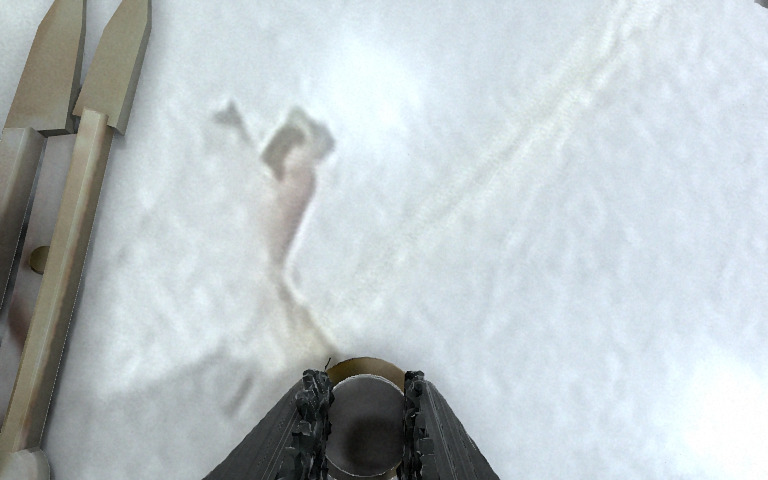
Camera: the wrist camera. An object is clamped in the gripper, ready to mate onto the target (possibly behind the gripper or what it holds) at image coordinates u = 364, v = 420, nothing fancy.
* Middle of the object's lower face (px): (365, 421)
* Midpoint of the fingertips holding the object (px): (366, 402)
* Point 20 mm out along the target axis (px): (366, 431)
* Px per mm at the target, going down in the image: 5.5
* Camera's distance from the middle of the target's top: 11.2 cm

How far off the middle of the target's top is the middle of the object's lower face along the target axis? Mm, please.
Can't tell exactly from nearly end-on: roughly 0 to 8 mm. A side view would help.
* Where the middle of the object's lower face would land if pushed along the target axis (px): (365, 419)

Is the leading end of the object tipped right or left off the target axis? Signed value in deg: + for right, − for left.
2

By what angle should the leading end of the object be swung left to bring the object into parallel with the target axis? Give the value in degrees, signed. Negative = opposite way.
2

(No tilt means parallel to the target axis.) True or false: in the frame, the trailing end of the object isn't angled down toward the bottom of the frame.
False

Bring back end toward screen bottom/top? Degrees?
Toward screen top, 6°

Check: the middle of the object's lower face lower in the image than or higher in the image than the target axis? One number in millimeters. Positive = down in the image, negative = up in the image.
0
